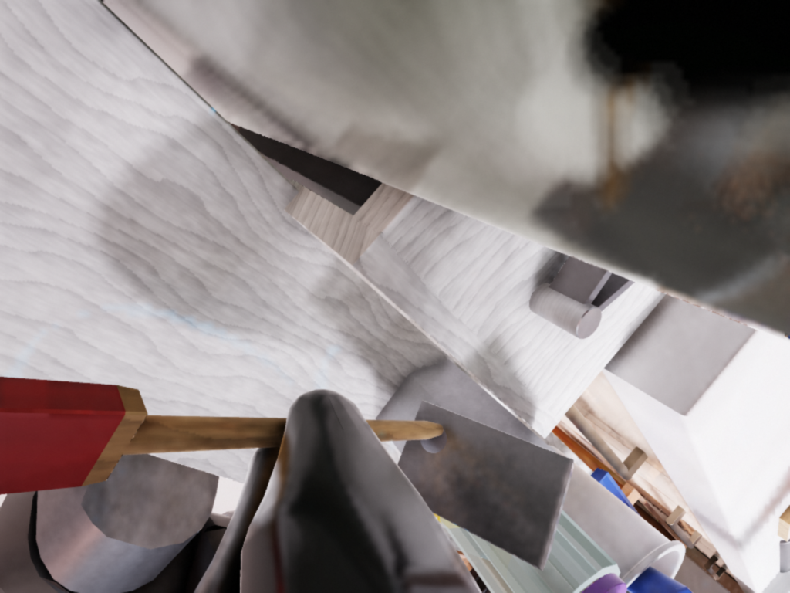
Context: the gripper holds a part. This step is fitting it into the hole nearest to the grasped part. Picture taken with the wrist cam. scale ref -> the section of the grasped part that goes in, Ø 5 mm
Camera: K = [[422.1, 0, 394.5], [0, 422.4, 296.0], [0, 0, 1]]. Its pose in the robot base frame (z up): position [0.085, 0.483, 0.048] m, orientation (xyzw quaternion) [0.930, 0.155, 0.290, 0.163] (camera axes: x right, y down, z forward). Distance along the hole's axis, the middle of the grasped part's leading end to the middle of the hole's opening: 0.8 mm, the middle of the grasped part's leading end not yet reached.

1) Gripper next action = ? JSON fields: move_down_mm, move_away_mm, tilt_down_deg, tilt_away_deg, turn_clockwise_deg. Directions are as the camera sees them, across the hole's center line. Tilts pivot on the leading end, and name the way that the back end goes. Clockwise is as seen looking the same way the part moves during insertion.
{"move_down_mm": 3.0, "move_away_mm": 1.2, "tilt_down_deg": -11, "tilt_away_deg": -9, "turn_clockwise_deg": 0}
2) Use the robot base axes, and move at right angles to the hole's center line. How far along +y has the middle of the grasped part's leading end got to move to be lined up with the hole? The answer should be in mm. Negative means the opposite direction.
-3.0
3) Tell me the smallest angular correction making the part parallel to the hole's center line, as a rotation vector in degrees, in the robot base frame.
[-2, 5, -13]
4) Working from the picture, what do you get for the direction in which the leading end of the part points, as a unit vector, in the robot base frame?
[0.95, -0.18, -0.25]
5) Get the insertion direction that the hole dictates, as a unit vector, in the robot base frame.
[0.86, -0.40, -0.33]
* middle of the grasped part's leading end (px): (440, 429)
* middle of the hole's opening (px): (433, 438)
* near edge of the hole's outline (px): (446, 444)
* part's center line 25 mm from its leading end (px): (393, 430)
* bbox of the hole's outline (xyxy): [420, 424, 446, 453]
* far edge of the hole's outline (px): (421, 433)
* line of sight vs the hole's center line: 17 degrees
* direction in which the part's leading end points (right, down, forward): [0.55, 0.24, 0.80]
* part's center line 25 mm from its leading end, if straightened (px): (412, 416)
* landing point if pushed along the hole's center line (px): (440, 430)
